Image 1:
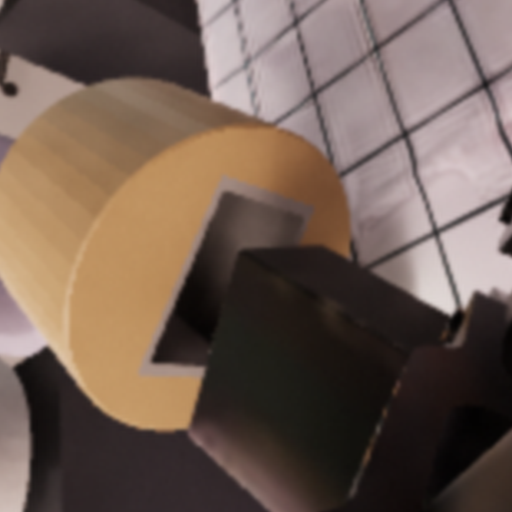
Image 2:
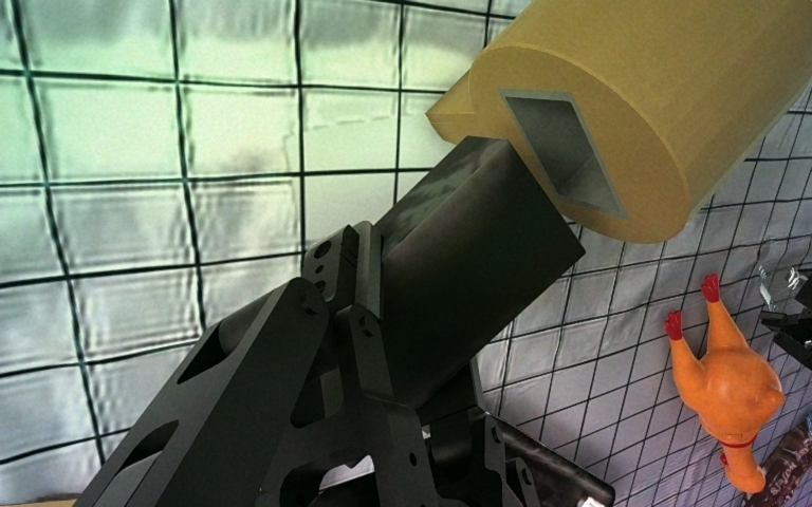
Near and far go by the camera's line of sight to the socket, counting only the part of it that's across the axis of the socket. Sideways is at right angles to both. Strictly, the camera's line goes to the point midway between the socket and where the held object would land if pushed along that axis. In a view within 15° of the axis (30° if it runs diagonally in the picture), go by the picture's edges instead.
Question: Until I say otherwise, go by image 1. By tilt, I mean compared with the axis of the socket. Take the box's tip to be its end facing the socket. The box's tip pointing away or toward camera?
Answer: toward

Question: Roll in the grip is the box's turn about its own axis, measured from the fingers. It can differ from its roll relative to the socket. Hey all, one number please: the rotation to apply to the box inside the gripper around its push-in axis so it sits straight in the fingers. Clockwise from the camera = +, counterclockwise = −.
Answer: 10.8°

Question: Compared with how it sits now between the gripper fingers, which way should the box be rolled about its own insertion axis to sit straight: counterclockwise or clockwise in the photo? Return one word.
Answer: clockwise

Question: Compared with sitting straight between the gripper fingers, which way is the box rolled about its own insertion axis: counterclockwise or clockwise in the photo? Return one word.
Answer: counterclockwise

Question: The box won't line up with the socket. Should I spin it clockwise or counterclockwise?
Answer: Spin it 10.7° clockwise.

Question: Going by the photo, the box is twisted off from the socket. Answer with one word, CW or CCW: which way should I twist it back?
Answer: CW

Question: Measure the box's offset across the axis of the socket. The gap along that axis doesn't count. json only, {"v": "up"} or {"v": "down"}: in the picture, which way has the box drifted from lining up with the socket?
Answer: {"v": "down"}

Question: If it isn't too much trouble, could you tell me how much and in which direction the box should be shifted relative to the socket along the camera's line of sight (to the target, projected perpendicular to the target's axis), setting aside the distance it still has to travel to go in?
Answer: 3.2 mm away from the camera
